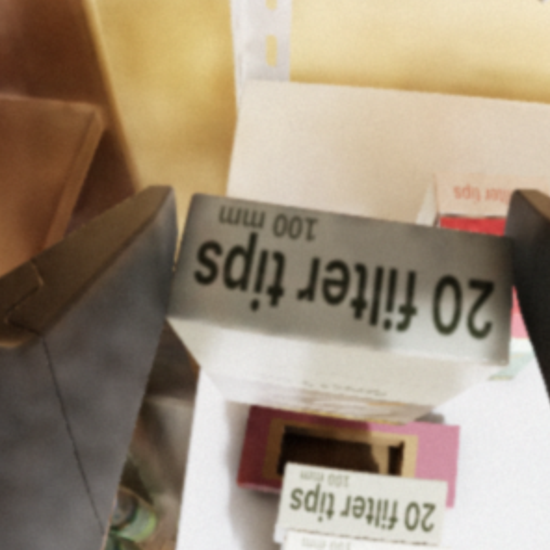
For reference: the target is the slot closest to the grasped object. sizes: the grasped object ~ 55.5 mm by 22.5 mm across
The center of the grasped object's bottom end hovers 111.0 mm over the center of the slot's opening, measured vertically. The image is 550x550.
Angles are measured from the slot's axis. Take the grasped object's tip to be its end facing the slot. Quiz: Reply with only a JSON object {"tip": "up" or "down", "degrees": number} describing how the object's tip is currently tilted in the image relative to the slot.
{"tip": "up", "degrees": 8.1}

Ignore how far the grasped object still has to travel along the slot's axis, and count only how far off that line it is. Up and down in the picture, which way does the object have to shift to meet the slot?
Down

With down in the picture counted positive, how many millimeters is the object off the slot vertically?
-5 mm
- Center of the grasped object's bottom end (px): x=319, y=378
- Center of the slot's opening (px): x=341, y=457
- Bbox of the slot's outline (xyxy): [275, 424, 405, 489]
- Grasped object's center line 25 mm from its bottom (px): x=323, y=363
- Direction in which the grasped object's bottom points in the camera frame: [0.03, 0.45, 0.89]
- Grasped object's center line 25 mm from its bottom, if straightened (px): x=325, y=351
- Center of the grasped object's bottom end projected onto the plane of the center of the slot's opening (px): x=303, y=448
